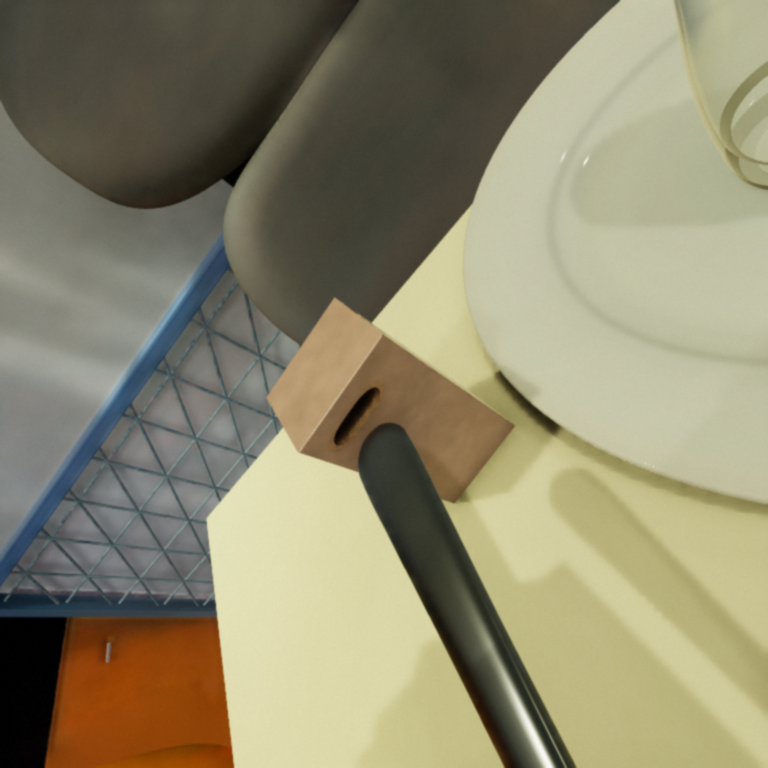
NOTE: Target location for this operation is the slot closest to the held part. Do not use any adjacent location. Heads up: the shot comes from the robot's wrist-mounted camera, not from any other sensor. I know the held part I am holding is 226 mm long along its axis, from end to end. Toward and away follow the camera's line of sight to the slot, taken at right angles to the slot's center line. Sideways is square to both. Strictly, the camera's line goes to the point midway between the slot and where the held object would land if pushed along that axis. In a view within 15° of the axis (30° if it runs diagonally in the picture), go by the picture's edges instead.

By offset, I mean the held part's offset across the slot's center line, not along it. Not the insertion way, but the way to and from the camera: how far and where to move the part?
1.8 mm farther from the camera
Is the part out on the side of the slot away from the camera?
No
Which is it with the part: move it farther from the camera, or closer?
Move it farther from the camera, 1.8 mm.
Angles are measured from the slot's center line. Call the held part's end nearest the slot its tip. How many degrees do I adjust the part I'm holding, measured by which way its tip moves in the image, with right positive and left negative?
-9°
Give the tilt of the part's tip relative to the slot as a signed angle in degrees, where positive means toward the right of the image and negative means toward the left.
+9°
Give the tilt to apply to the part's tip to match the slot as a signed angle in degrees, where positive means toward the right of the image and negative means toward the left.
-9°
